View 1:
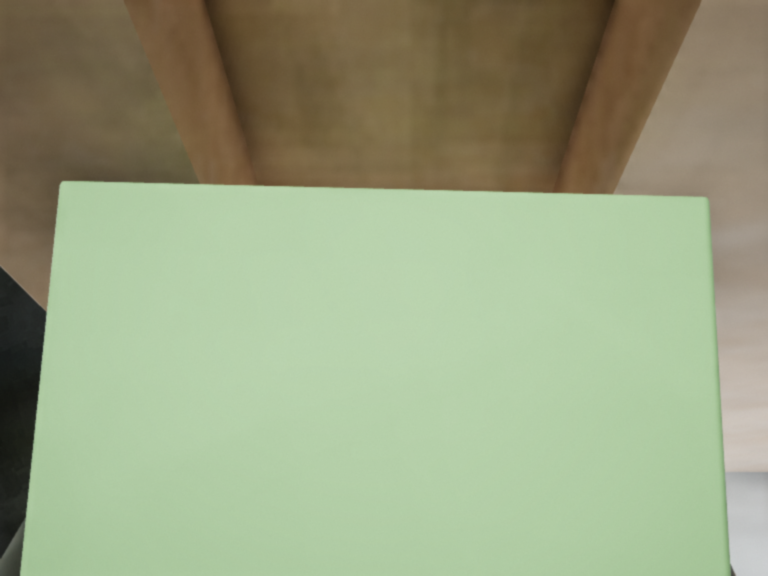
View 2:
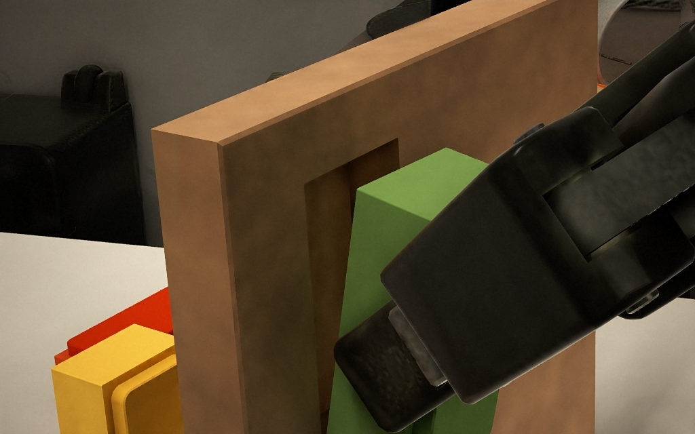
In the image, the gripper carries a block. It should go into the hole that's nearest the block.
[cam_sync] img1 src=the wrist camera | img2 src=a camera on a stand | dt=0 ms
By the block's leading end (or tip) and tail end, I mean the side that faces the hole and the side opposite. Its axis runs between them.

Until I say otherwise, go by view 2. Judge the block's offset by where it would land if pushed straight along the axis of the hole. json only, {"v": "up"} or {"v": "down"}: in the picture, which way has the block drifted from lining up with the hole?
{"v": "up"}
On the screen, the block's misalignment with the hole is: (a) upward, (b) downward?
(a) upward
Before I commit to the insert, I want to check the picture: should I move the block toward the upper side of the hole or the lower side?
Move it toward the lower side in the picture.
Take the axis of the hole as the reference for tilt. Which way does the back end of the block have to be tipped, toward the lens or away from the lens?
Toward the lens
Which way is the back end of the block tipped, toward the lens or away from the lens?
Away from the lens
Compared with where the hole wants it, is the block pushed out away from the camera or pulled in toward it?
Pulled in
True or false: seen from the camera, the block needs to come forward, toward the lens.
False
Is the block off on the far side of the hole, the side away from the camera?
No
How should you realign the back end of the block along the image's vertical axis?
Tilt it up
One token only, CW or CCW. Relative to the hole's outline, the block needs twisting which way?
CCW
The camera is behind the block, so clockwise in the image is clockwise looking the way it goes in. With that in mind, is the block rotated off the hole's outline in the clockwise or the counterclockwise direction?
It's rotated off in the clockwise direction.
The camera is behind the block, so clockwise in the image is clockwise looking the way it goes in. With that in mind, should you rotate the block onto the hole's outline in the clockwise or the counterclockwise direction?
Rotate it in the counterclockwise direction.
